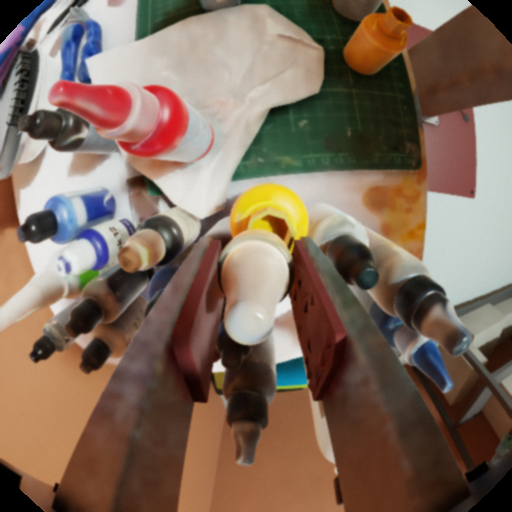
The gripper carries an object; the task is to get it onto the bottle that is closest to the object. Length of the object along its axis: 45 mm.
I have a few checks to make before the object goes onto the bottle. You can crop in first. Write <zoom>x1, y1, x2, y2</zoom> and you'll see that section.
<zoom>110, 120, 420, 430</zoom>
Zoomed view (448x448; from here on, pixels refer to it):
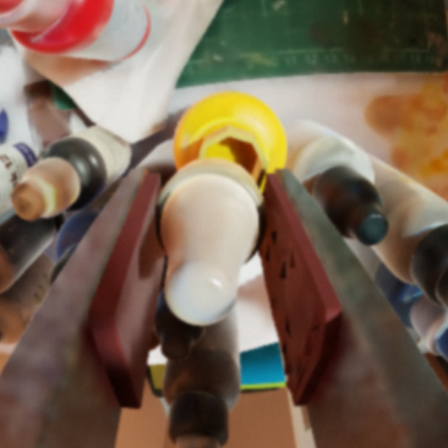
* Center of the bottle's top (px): (231, 166)
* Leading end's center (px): (212, 205)
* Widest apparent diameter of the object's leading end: 96 px
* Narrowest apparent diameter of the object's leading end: 94 px
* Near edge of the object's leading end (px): (213, 157)
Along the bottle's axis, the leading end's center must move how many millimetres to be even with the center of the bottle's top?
Hard to tell from nearly end-on: about 0 to 9 mm. A look from the side would settle it.
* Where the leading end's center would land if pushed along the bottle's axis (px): (213, 198)
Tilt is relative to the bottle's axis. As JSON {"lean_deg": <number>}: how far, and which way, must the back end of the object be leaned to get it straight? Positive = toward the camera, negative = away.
{"lean_deg": -9.3}
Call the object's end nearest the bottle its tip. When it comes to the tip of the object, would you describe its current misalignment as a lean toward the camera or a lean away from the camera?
Away
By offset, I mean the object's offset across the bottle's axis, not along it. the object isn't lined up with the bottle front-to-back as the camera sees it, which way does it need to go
forward, toward the camera
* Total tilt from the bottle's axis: 9.3 degrees
